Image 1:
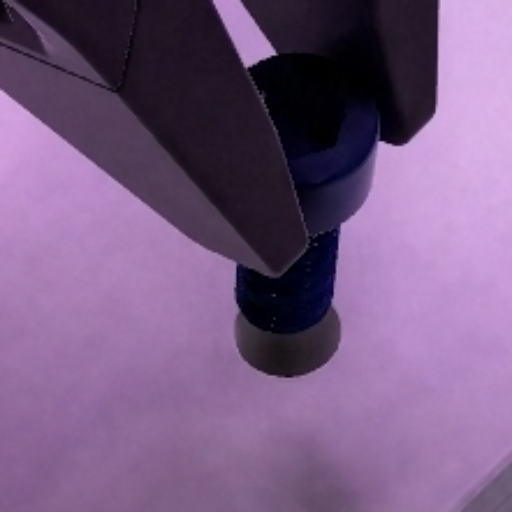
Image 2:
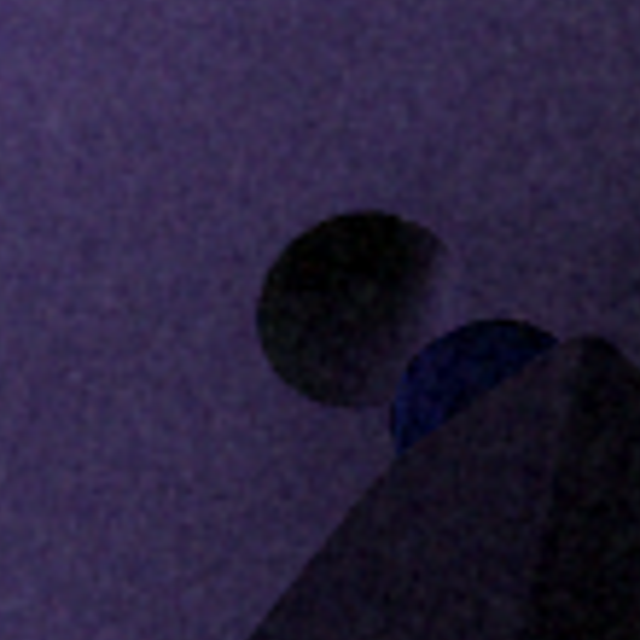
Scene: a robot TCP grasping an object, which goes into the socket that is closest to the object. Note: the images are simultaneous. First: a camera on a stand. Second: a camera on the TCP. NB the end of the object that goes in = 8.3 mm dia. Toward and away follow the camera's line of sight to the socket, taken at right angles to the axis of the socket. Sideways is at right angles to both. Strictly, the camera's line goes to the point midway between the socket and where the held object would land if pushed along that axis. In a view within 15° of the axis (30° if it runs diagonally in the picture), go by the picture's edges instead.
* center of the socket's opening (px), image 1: (287, 330)
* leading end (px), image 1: (283, 294)
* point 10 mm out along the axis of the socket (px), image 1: (285, 266)
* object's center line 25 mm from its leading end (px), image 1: (303, 140)
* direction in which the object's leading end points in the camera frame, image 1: [-0.08, 0.49, 0.87]
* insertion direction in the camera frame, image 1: [0.00, 0.55, 0.84]
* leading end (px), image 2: (484, 407)
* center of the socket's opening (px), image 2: (363, 312)
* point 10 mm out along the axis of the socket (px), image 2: (408, 401)
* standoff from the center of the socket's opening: 1.04 cm
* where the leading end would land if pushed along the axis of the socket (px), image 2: (433, 314)
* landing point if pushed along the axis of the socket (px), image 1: (285, 361)

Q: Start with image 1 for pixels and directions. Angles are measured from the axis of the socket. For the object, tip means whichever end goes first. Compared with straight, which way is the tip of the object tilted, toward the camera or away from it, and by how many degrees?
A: Away from the camera, 4°

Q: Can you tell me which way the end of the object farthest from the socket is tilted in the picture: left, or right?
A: Right

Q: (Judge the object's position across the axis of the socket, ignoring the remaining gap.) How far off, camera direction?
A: 3.1 mm too close to the camera.

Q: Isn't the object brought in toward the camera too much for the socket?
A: Yes
